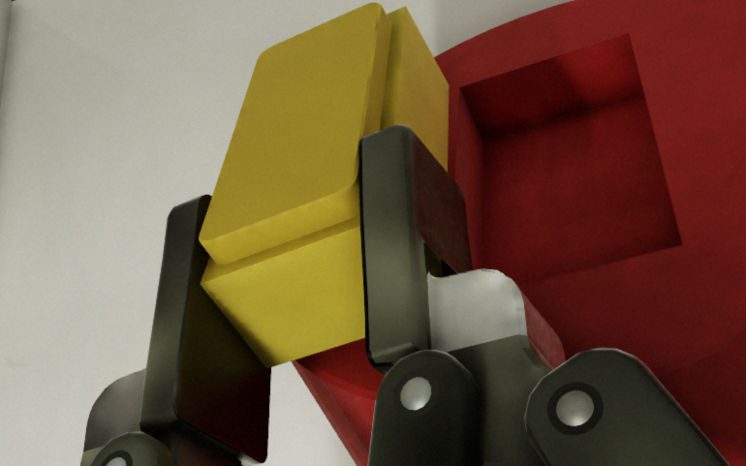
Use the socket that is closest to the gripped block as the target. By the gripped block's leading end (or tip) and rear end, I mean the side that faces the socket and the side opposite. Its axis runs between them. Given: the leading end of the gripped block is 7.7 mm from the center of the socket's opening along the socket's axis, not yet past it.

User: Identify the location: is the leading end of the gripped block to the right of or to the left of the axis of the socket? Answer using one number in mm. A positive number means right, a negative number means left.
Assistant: -34.2
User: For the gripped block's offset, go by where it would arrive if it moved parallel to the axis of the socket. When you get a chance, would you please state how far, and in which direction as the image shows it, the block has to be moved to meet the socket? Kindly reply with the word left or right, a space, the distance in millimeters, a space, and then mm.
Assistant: right 34.2 mm
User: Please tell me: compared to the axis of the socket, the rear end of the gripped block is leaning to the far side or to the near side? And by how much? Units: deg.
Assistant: Near side, 1 degree
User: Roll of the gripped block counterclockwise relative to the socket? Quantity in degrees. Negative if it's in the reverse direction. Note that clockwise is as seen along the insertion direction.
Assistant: 1
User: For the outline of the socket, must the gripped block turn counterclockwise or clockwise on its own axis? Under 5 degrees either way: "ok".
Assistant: ok
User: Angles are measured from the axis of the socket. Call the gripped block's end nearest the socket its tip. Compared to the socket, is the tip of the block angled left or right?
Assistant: Right.
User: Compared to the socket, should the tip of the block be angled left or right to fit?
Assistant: Left.
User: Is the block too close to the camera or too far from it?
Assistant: Too close
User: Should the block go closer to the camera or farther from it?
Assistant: Farther
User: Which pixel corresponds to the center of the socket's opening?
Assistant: (550, 151)
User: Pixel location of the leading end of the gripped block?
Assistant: (365, 211)
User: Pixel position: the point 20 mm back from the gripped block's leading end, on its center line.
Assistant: (309, 125)
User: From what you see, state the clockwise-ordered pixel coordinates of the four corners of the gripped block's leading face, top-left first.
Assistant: (309, 141), (449, 85), (445, 312), (259, 371)
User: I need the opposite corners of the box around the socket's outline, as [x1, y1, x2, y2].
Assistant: [449, 32, 682, 303]
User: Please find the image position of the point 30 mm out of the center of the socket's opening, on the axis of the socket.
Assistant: (493, 9)
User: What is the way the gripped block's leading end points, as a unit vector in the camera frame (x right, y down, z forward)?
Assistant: [0.47, 0.75, 0.47]
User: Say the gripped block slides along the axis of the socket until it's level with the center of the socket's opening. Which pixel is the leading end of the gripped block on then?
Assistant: (382, 244)
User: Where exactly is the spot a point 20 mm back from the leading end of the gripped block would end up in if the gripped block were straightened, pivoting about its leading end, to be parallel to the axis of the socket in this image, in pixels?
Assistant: (317, 120)
